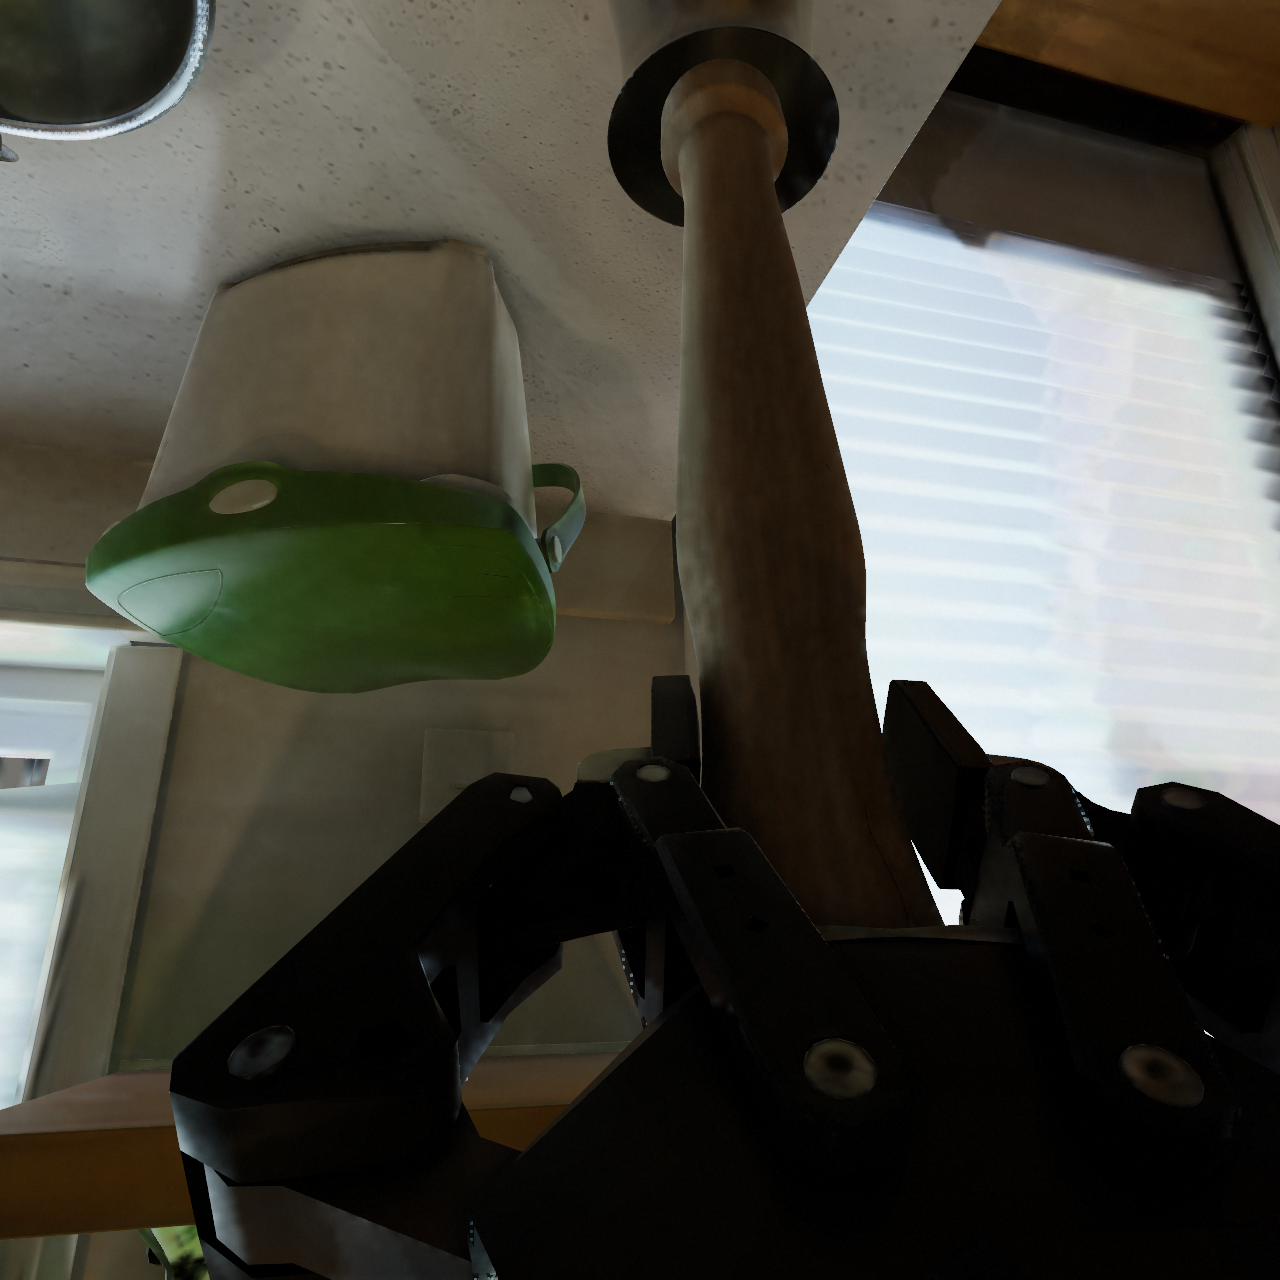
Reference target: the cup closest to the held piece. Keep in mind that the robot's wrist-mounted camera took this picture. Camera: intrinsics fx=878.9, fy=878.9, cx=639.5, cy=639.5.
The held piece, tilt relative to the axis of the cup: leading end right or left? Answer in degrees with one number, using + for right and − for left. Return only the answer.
-1
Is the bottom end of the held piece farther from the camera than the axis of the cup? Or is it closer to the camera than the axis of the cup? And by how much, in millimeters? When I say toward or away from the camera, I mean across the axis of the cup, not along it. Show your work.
Leading end at [720, 122], cup at [722, 139]
Gap along the axis ≈ 10.2 mm
Pushed straight in, it lands at [719, 99]
Its miss has a component of 39.8 px closer to the camera
Scale that way ≈ 2.62 px/mm
Offset = 39.8 / 2.62 = 15.2 mm
Answer: 15.2 mm closer
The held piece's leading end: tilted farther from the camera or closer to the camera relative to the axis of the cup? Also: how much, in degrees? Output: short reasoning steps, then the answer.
Leading end at [720, 122]
50 mm back along its center line: [729, 204]
If it were straight, that would be at [728, 239]
The difference has a component of 30.9 px closer to the camera
At about 2.6 px/mm, that's 30.9 / 2.6 = 11.9 mm
Its tail end leans asin(11.9 / 50) = 14° that way, so its leading end points farther from the camera
Answer: 14° farther
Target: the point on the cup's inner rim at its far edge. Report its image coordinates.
[728, 227]
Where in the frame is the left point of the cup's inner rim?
[612, 154]
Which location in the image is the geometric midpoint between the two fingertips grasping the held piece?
[779, 725]
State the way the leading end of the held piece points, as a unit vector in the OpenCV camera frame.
[0.00, -0.82, 0.57]
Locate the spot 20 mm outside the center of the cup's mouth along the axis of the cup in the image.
[725, 182]
